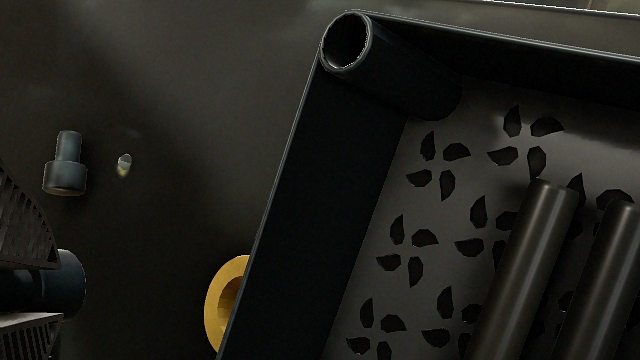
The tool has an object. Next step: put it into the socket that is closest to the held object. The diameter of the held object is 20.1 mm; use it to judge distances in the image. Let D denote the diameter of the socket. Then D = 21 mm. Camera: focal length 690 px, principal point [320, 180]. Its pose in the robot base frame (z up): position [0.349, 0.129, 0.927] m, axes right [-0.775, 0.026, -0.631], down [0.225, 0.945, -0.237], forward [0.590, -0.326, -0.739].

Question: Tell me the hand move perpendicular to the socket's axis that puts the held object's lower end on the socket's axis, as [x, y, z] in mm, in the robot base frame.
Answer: [-10.2, 1.4, 0.0]
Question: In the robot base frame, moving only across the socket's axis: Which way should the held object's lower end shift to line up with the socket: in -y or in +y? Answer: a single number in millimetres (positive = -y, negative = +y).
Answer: -1
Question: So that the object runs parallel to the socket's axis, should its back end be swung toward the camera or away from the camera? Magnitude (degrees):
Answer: Away, 8°
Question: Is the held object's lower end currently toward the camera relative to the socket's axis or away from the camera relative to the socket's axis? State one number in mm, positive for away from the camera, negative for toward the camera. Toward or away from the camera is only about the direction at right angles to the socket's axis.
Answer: 10
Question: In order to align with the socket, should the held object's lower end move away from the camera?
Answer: No
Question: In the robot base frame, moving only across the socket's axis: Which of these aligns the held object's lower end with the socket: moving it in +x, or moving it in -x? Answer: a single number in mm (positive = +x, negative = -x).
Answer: -10
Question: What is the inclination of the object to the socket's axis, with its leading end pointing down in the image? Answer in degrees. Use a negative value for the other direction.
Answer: -10
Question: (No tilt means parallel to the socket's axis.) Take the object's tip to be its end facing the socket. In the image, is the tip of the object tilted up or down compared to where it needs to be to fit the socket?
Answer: up
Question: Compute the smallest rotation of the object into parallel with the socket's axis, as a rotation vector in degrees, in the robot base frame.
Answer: [12, 6, 0]
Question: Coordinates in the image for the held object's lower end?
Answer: [64, 285]
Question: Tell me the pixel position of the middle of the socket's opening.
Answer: [238, 307]
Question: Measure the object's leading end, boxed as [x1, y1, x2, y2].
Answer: [42, 249, 88, 321]
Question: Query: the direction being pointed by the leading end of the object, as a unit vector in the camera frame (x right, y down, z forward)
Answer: [0.54, 0.06, 0.84]
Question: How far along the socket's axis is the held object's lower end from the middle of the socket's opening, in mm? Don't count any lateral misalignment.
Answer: 59 mm
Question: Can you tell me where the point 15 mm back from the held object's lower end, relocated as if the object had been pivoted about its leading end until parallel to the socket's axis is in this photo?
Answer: [14, 278]
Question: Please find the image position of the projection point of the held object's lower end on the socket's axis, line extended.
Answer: [84, 285]
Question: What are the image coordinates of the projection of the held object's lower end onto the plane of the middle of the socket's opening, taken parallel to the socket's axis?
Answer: [218, 306]
